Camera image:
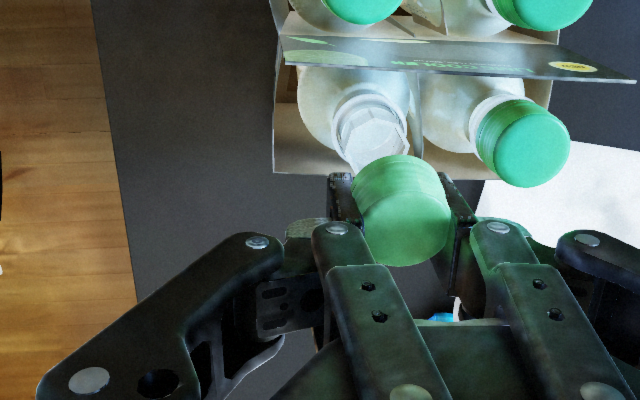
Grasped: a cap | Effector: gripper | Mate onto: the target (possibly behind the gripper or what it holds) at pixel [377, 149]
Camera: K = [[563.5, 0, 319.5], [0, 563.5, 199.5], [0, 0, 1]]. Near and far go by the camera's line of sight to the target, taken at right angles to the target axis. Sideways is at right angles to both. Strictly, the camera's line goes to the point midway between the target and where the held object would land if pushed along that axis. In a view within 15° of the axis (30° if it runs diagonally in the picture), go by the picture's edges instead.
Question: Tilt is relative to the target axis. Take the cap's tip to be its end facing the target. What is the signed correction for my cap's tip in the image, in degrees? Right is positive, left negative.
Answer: -5°
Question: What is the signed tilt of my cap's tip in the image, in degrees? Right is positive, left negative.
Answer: 5°
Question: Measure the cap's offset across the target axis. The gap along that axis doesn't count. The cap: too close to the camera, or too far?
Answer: Too far
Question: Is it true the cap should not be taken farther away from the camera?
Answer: Yes
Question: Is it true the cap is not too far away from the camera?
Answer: No
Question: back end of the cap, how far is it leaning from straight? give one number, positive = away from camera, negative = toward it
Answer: +10°
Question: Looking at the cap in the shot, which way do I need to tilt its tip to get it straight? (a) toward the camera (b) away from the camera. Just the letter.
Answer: b
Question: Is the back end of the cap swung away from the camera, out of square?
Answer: Yes
